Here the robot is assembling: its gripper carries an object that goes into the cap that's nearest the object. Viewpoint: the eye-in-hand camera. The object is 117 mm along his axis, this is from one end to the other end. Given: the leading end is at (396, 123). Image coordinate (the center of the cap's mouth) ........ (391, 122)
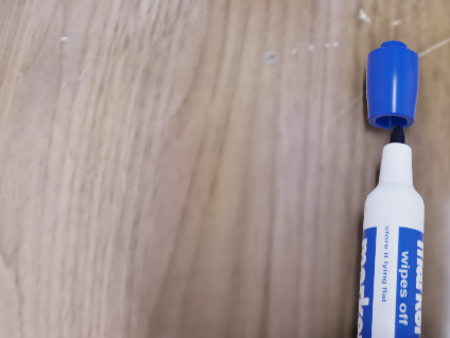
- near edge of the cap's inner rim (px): (391, 116)
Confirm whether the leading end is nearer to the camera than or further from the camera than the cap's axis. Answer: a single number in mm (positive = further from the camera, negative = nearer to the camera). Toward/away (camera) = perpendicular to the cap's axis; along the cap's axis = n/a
-3.5
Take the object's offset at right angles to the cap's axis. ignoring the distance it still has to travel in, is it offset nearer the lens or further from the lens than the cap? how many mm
nearer the lens, 3.5 mm
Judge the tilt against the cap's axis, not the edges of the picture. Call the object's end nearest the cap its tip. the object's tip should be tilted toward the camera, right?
yes
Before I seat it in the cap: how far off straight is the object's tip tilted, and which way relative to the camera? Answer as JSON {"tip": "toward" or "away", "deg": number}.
{"tip": "away", "deg": 4}
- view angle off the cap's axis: 69 deg
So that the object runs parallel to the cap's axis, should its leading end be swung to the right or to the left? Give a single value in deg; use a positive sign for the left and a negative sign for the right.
1
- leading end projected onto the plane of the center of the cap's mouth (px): (396, 118)
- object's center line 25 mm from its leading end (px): (393, 198)
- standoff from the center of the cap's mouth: 1.9 mm
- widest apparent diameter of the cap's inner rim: 32 px
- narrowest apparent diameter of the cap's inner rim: 11 px
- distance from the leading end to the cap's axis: 3.9 mm
